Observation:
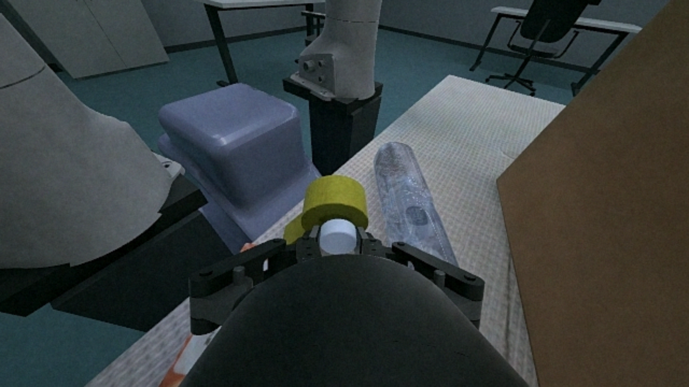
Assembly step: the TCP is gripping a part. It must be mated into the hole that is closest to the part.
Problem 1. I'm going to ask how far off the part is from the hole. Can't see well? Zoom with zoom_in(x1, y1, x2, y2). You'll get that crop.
zoom_in(280, 160, 390, 270)
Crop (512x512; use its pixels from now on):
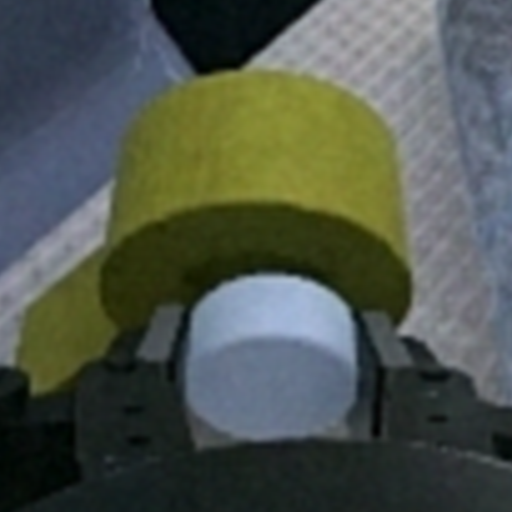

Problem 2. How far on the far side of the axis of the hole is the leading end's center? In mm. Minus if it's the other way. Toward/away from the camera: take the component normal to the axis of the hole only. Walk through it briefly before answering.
Leading end at [271, 328], hole at [256, 300]
Gap along the axis ≈ 7.4 mm
Pushed straight in, it lands at [271, 296]
Its miss has a component of 4.8 px towards the camera
Scale that way ≈ 2.8 px/mm
Offset = 4.8 / 2.8 = 1.7 mm
=> -1.7

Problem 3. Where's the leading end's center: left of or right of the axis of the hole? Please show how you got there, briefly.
Leading end at [271, 328], hole at [256, 300]
Gap along the axis ≈ 7.4 mm
Pushed straight in, it lands at [271, 296]
Its miss has a component of 15.2 px right
Scale that way ≈ 5.03 px/mm
Offset = 15.2 / 5.03 = 3.0 mm
=> Right

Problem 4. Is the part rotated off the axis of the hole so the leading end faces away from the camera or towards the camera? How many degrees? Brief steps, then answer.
If it were straight, the part would be seen about 58° from end-on
It's seen about 49° from end-on
Its rear end leans 58 - 49 = 9° towards the camera, so its leading end points away from the camera
=> 9° away

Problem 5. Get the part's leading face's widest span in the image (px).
165

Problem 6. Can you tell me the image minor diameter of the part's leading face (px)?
109

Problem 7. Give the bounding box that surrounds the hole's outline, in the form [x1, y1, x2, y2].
[173, 251, 338, 343]

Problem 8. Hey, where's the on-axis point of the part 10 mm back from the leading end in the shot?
[271, 370]

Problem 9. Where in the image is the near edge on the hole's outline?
[257, 251]

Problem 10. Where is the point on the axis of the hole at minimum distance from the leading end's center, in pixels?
[255, 332]

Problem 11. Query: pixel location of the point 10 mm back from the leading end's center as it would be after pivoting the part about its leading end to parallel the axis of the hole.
[270, 374]
